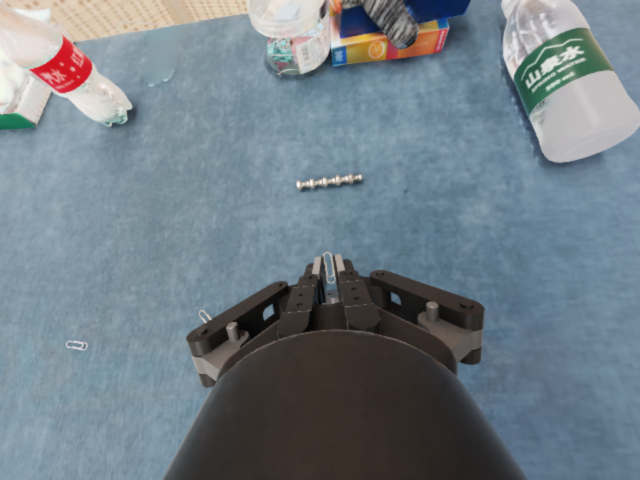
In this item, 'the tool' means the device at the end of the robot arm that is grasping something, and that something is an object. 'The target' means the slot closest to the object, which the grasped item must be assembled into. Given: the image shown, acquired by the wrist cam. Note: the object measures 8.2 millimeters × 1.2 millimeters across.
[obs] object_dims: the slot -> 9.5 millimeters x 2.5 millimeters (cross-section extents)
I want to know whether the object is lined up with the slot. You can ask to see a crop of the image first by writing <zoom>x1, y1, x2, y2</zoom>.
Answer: <zoom>280, 210, 380, 310</zoom>
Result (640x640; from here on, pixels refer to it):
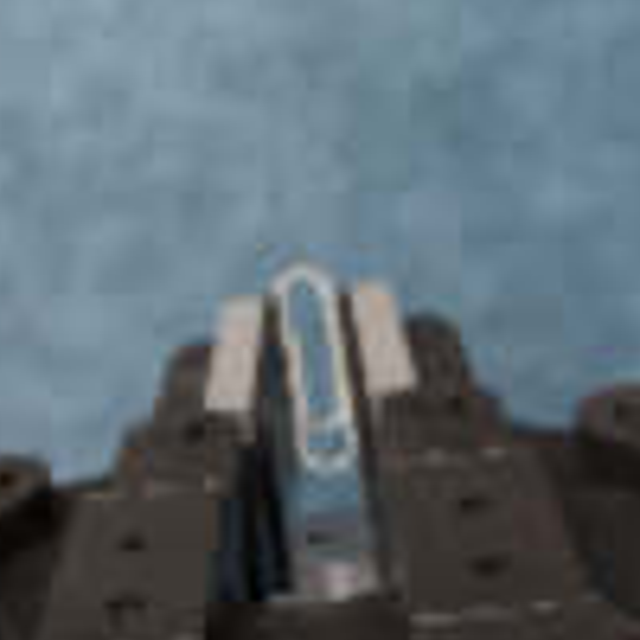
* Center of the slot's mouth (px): (341, 534)
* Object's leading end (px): (330, 470)
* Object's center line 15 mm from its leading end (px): (317, 366)
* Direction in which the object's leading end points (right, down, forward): [0.13, 0.95, 0.28]
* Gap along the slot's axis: 8.1 mm
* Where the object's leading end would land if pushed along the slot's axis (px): (340, 527)
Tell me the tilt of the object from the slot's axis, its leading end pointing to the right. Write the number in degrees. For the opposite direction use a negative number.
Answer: -2
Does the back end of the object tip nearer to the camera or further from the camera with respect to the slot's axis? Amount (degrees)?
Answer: 6 deg nearer
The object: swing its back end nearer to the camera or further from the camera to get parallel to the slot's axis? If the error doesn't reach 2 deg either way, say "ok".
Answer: Further
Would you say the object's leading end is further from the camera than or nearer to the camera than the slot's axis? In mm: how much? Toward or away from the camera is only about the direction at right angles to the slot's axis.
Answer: 2.3 mm further
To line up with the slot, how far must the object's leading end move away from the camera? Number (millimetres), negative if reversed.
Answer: -2.3
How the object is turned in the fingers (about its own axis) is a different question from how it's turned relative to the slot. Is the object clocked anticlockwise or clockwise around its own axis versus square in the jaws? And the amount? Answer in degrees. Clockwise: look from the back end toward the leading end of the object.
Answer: Unclear from this view: probably between 35 deg clockwise and 13 deg anticlockwise. A closer look or another angle would help.
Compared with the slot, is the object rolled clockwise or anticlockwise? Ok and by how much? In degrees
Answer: Hard to tell from this view: somewhere between 28 deg clockwise and 20 deg anticlockwise. A closer look or another angle would help.
